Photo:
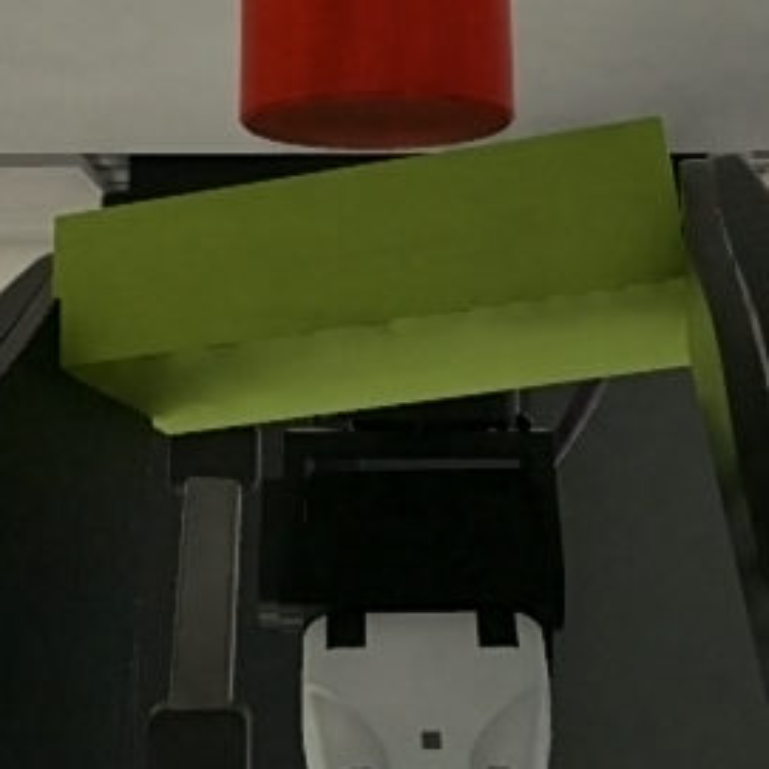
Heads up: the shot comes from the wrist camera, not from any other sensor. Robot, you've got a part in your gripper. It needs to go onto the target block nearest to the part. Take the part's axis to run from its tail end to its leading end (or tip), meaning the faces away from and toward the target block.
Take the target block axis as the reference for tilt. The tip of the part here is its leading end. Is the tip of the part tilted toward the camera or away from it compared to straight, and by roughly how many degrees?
Away from the camera, 13°

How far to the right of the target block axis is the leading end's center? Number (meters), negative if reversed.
0.000

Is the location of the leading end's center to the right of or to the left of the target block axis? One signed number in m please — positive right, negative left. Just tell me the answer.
0.000

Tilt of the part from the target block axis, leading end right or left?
Left

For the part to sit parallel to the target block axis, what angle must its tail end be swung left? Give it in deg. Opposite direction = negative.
4
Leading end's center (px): [382, 219]
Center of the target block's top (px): [377, 126]
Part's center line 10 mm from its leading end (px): [391, 330]
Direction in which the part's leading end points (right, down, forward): [-0.07, -0.88, 0.47]
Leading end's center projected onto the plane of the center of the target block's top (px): [381, 125]
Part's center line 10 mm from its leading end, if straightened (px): [384, 335]
